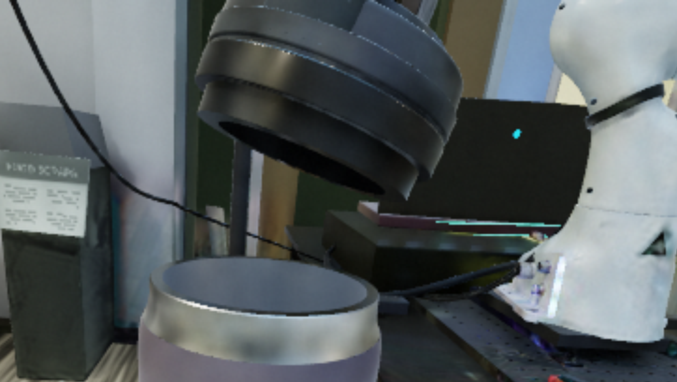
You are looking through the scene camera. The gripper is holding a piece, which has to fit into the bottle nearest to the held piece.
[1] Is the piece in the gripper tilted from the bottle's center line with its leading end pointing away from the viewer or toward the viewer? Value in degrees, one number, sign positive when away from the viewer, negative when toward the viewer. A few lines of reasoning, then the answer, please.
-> If it were straight, the piece would be seen about 89° from end-on
It's seen about 96° from end-on
Its top leans 96 - 89 = 7° away from the viewer, so its leading end points toward the viewer
So: -7
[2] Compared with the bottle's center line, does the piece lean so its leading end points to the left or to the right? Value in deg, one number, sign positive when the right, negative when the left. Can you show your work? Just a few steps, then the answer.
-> Leading end at [302, 160]
30 mm back along its center line: [340, 61]
If it were straight, that would be at [313, 51]
The difference has a component of 29.5 px to the right
At about 3.38 px/mm, that's 29.5 / 3.38 = 8.7 mm
Its top leans asin(8.7 / 30) = 17° that way, so its leading end points to the left
So: -17
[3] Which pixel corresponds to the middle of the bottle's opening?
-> [265, 279]
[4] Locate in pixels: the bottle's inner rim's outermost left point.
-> [163, 270]
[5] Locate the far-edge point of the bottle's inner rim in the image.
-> [269, 258]
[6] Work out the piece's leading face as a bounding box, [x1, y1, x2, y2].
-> [197, 110, 406, 202]
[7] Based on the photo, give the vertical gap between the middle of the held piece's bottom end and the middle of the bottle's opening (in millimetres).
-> 39.9 mm
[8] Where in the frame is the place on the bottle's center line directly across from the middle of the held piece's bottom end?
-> [275, 157]
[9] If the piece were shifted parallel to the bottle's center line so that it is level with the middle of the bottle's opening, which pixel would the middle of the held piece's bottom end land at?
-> [289, 283]
